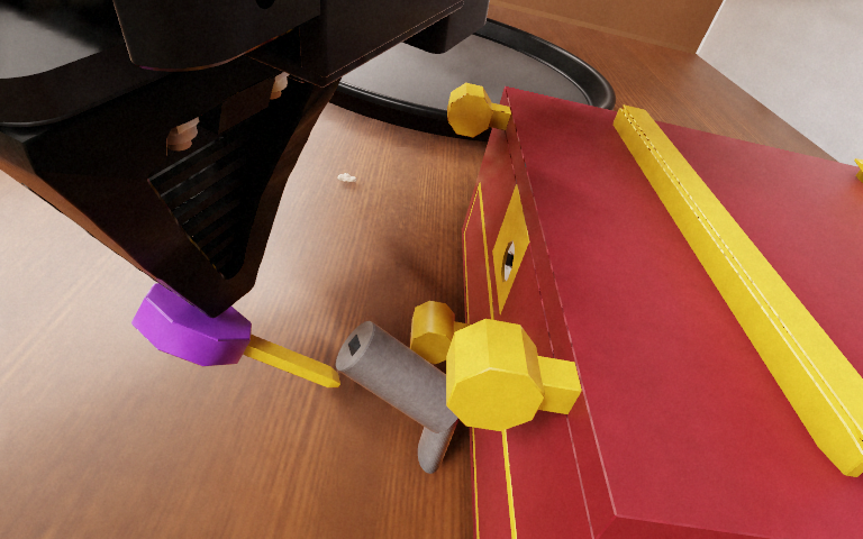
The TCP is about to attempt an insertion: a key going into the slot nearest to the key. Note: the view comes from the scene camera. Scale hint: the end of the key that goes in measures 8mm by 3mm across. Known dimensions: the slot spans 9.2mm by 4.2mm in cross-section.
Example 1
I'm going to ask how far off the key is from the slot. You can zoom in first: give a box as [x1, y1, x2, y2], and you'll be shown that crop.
[200, 310, 390, 500]
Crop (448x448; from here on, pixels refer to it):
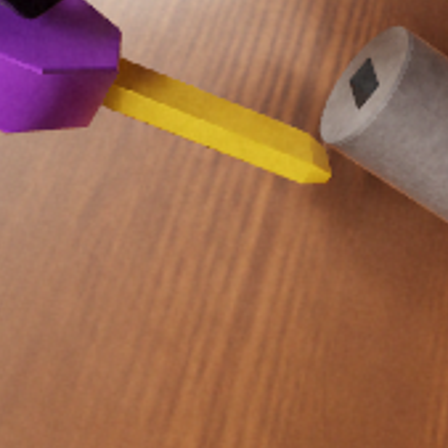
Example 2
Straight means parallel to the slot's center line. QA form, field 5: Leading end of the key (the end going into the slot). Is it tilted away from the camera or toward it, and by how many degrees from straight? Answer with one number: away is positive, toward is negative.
-2.8°
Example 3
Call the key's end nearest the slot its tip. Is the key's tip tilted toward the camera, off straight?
Yes.
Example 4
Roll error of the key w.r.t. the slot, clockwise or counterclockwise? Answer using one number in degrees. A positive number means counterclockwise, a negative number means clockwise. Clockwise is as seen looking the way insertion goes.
0.7
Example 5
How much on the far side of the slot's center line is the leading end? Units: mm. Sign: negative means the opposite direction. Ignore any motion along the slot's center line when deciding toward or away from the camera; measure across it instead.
-6.7
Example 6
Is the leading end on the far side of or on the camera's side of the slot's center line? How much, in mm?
Camera's side, 6.7 mm
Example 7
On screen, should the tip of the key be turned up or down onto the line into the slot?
down
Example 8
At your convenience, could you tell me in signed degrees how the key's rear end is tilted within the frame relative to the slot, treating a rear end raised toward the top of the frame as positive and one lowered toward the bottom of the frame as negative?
-10.2°
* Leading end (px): (327, 166)
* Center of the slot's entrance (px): (363, 83)
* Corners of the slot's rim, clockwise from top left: (369, 56), (379, 85), (357, 111), (348, 80)
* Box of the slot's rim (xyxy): [348, 56, 379, 111]
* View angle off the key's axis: 71.9°
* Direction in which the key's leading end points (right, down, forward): [0.82, 0.43, 0.38]
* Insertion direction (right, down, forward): [0.72, 0.58, 0.38]
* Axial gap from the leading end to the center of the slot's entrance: 0.5 mm
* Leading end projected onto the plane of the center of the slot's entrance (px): (330, 168)
